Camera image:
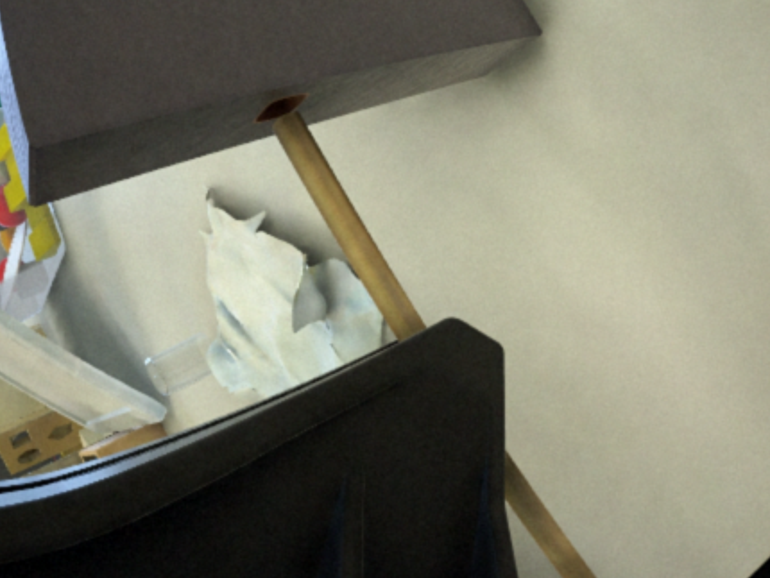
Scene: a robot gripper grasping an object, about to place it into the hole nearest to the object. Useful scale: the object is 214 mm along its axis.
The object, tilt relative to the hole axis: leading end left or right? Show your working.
Leading end at (284, 118)
50 mm back along its center line: (448, 390)
If it were straight, that would be at (430, 399)
The difference has a component of 19.9 px right
At about 6.4 px/mm, that's 19.9 / 6.4 = 3.1 mm
Its rear end leans asin(3.1 / 50) = 4° that way, so its leading end points left
Answer: Left

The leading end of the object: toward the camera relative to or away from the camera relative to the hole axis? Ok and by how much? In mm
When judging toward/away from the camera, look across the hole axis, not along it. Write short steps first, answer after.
Leading end at (284, 118), hole at (280, 108)
Gap along the axis ≈ 0.7 mm
Pushed straight in, it lands at (282, 114)
Its miss has a component of 6.9 px away from the camera
Scale that way ≈ 1.8 px/mm
Offset = 6.9 / 1.8 = 3.8 mm
Answer: Away, 3.8 mm

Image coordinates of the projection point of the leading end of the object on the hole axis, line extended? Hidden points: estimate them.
(282, 112)

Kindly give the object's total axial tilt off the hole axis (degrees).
4°

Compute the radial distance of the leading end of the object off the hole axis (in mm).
3.8 mm
